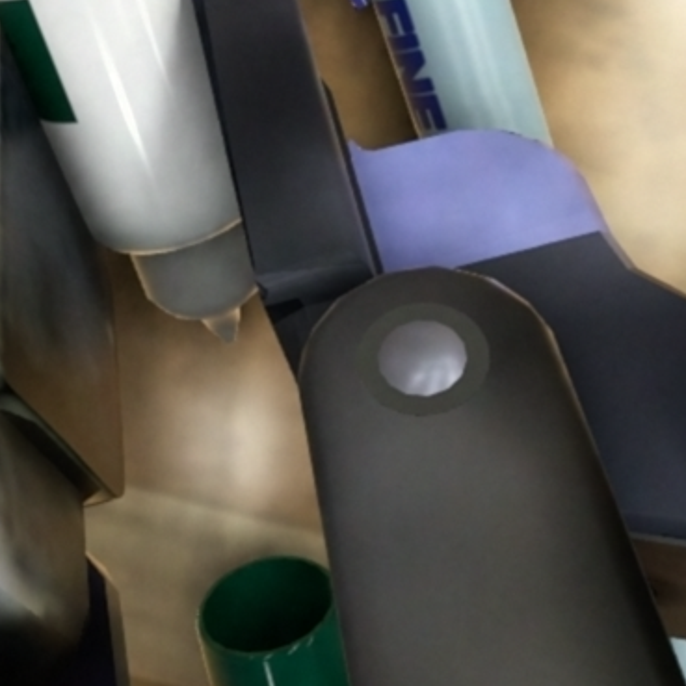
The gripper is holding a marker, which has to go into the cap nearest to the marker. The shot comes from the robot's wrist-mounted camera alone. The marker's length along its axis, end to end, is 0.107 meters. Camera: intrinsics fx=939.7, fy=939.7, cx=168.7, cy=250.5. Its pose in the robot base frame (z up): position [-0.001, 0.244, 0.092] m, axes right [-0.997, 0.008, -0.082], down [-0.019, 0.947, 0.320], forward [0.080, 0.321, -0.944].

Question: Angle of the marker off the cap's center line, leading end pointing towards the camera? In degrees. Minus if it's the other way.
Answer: -12

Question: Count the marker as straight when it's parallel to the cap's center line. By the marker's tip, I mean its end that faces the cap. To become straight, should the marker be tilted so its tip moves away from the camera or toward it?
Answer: It should be tilted so its tip moves toward the camera.

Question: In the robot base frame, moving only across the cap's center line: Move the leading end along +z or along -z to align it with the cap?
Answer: +z

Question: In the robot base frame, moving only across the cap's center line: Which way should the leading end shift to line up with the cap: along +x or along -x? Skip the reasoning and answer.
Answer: +x

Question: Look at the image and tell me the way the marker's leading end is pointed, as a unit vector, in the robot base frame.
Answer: [-0.28, 0.94, -0.21]

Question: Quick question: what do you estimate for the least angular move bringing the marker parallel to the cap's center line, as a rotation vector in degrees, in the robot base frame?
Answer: [12, 3, 0]

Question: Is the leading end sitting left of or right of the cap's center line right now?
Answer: right

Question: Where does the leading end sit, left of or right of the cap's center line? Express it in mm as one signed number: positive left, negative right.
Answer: -4.3

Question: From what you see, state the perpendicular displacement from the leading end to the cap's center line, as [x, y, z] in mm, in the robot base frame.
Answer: [3.9, 1.1, 2.3]

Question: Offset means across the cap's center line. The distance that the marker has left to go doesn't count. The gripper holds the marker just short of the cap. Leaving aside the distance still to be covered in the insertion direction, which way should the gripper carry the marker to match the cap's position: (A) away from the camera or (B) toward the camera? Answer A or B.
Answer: B

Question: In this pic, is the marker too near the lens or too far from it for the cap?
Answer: Too far
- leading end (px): [229, 339]
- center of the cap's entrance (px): [266, 603]
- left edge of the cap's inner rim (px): [202, 623]
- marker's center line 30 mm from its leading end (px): [131, 53]
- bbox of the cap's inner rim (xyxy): [202, 558, 333, 653]
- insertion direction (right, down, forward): [0.29, 0.91, 0.29]
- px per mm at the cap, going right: 9.6
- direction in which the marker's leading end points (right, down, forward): [0.30, 0.82, 0.48]
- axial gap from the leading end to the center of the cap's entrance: 29.0 mm
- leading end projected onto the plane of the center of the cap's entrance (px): [303, 581]
